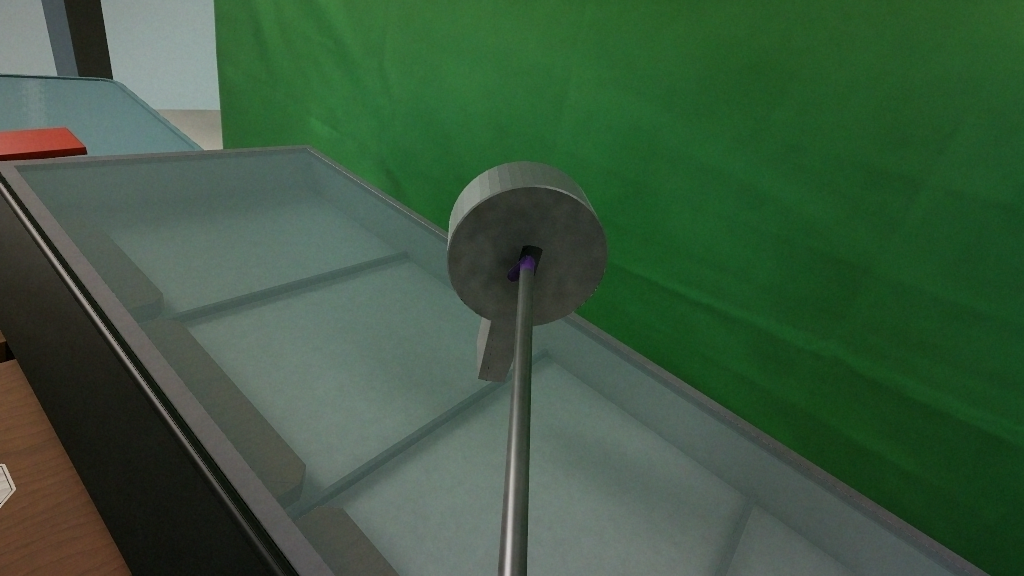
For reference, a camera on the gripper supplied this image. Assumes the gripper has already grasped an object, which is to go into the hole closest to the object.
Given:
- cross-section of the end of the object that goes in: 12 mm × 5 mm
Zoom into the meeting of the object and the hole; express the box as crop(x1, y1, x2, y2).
crop(470, 230, 590, 350)
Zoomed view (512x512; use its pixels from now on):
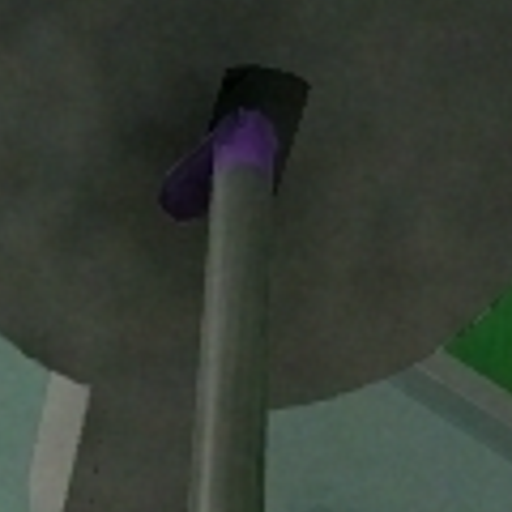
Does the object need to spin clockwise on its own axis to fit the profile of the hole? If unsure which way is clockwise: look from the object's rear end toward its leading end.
No
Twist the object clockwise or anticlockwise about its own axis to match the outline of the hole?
Anticlockwise
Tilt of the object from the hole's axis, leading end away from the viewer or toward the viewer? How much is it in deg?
2° away
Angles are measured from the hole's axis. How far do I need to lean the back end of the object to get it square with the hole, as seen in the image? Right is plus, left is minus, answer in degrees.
7°
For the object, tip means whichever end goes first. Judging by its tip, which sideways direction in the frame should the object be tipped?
Left
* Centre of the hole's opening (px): [249, 140]
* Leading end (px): [217, 154]
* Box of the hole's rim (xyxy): [193, 64, 307, 212]
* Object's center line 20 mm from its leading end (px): [209, 273]
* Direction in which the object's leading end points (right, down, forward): [0.05, -0.52, 0.85]
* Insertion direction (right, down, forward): [-0.08, -0.53, 0.84]
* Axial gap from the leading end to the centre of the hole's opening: 2.2 mm
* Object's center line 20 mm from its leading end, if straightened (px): [241, 276]
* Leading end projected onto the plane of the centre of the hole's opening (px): [215, 142]
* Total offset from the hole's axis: 3.0 mm
